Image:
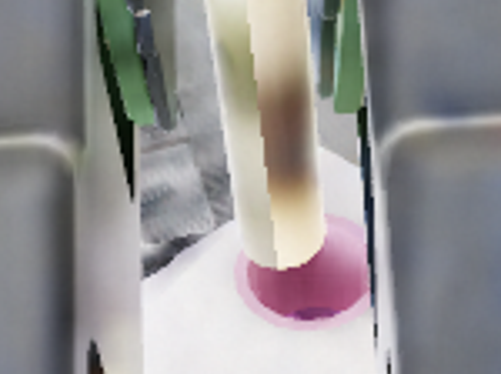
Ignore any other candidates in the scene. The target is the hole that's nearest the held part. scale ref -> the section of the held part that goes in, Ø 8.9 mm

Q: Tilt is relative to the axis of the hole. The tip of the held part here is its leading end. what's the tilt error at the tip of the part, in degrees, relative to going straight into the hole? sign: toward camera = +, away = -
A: -3.6°

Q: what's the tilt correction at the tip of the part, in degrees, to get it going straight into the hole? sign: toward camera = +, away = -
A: +3.6°
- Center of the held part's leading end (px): (282, 233)
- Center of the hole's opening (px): (309, 270)
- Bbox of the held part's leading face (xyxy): [238, 198, 325, 269]
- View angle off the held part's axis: 36.5 degrees
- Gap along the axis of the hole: 0.006 m
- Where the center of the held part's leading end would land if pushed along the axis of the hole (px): (286, 271)
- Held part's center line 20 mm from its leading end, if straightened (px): (268, 98)
